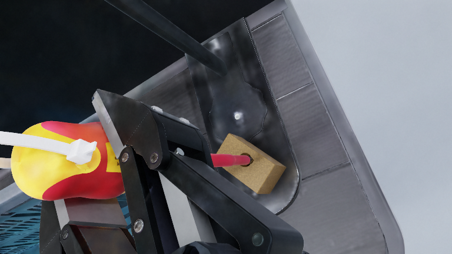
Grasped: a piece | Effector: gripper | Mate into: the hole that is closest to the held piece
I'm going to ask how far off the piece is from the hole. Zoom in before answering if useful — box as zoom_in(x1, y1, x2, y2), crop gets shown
zoom_in(220, 100, 320, 200)
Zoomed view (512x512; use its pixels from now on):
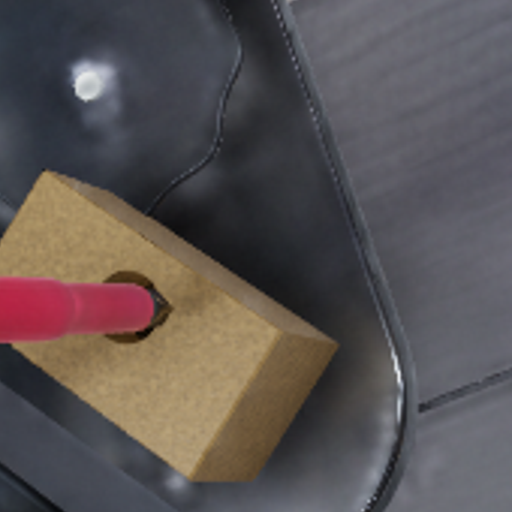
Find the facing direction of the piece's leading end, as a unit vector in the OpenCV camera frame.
[0.44, 0.08, 0.89]
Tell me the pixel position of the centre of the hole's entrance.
[126, 307]
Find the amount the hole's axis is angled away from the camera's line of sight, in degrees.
23.9
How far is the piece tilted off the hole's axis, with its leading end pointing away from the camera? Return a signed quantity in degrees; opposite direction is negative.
1.2
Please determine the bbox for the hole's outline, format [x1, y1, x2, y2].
[93, 270, 160, 344]
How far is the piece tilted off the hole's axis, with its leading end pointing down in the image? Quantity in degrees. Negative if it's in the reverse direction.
-5.2
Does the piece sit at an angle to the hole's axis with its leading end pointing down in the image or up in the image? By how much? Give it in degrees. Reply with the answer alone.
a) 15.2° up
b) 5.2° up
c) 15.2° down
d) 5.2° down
b
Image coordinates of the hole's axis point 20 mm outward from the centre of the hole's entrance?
[77, 296]
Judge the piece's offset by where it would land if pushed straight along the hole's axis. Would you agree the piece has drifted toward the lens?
Yes
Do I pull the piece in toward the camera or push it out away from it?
Push it out away from the camera, 8 mm.
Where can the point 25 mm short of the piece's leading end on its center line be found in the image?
[110, 309]
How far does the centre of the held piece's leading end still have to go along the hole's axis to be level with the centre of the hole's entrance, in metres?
0.000 m
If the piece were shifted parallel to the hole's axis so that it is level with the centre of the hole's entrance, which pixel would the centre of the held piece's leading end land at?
[171, 308]
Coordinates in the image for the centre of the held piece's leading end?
[170, 308]
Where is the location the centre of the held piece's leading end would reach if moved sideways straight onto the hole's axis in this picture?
[125, 307]
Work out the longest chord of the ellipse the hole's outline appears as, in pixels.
74
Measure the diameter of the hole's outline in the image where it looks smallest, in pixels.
67
